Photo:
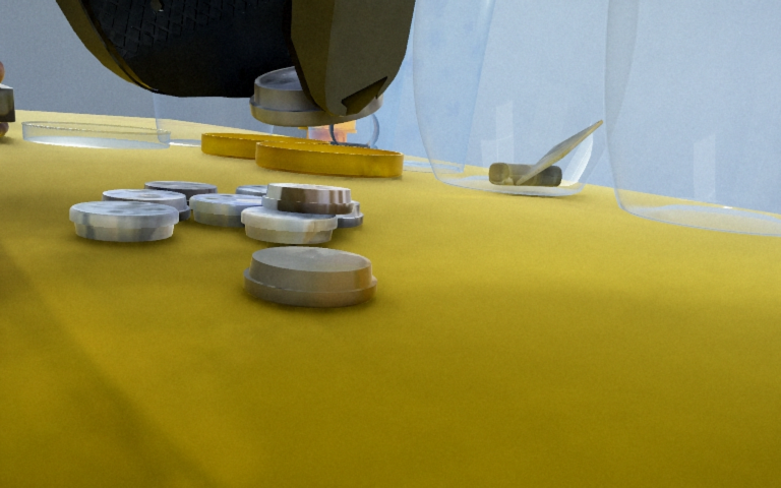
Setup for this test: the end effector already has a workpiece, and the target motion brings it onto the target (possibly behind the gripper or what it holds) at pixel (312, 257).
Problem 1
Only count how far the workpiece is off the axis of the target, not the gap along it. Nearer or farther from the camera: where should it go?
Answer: nearer
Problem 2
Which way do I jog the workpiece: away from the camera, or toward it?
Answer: toward
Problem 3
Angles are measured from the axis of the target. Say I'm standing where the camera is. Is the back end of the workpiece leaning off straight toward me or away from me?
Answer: Toward
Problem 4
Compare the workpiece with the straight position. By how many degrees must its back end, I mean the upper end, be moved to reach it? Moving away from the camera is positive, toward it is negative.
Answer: +15°
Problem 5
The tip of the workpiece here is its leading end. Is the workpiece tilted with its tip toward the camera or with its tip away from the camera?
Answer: It's tilted 15° with its tip away from the camera.
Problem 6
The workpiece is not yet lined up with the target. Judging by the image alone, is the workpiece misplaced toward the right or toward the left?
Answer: Toward the left
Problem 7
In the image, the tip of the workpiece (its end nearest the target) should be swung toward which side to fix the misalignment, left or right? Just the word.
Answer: left
